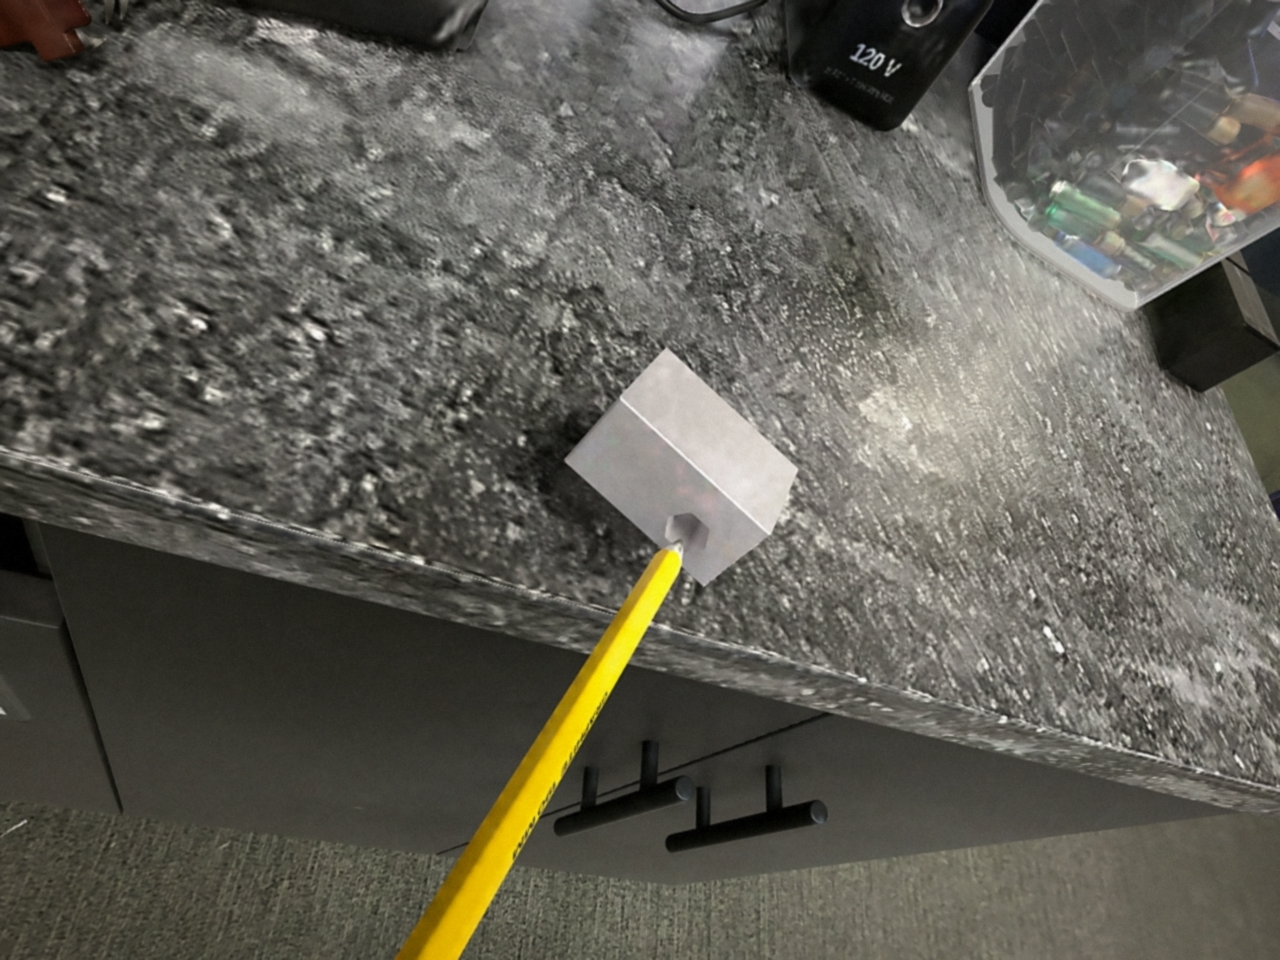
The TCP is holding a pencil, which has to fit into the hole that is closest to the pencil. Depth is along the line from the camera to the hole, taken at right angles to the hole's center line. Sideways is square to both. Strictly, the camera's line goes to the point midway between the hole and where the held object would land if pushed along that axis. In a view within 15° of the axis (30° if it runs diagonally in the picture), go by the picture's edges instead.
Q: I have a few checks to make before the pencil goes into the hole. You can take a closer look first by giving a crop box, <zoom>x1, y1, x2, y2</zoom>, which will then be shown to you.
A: <zoom>600, 500, 740, 640</zoom>
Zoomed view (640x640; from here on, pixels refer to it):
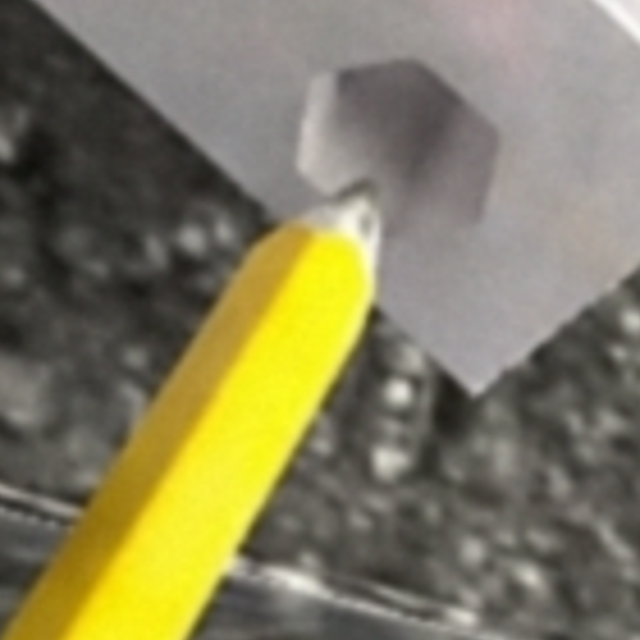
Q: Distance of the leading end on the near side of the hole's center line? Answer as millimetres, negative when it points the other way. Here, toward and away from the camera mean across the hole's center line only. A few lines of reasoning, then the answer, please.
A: Leading end at (367, 189), hole at (396, 150)
Gap along the axis ≈ 7.0 mm
Pushed straight in, it lands at (405, 125)
Its miss has a component of 25.9 px to the near side
Scale that way ≈ 13.03 px/mm
Offset = 25.9 / 13.03 = 2.0 mm
Final answer: 2.0
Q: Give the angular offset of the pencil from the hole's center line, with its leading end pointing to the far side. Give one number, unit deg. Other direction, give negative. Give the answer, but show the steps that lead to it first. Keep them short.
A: If it were straight, the pencil would be seen about 39° from end-on
It's seen about 34° from end-on
Its back end leans 39 - 34 = 5° to the near side, so its leading end points to the far side
Final answer: 5
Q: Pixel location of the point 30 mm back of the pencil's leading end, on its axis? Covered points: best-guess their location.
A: (196, 471)
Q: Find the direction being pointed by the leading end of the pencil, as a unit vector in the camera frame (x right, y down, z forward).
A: [0.34, -0.42, 0.84]
